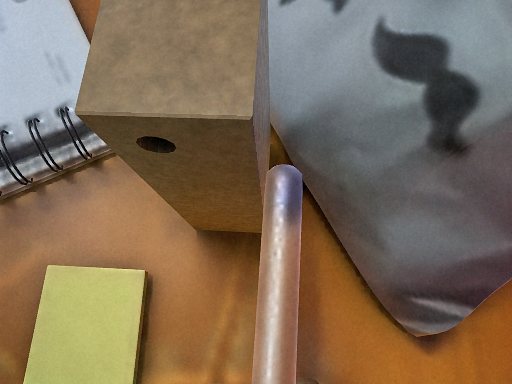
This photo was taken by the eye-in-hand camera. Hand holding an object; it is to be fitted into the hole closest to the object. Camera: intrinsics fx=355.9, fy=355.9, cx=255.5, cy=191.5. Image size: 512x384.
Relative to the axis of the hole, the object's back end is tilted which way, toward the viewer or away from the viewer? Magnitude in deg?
Away, 1 degree

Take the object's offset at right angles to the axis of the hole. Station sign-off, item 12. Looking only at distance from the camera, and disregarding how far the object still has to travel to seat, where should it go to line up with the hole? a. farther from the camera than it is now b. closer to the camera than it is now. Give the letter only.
a

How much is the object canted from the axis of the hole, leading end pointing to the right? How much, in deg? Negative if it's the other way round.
1

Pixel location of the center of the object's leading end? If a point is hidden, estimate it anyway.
(284, 168)

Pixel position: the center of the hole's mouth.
(156, 145)

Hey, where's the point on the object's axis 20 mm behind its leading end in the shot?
(279, 272)

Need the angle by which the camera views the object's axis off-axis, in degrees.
69 degrees

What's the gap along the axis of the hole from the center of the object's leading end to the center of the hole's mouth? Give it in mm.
4.1 mm

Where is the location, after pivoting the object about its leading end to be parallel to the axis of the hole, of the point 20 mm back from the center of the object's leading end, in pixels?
(280, 272)

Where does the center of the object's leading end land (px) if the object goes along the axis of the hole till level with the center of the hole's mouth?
(285, 149)

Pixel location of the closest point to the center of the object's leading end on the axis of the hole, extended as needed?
(153, 163)

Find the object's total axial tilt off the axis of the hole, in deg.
1 degree
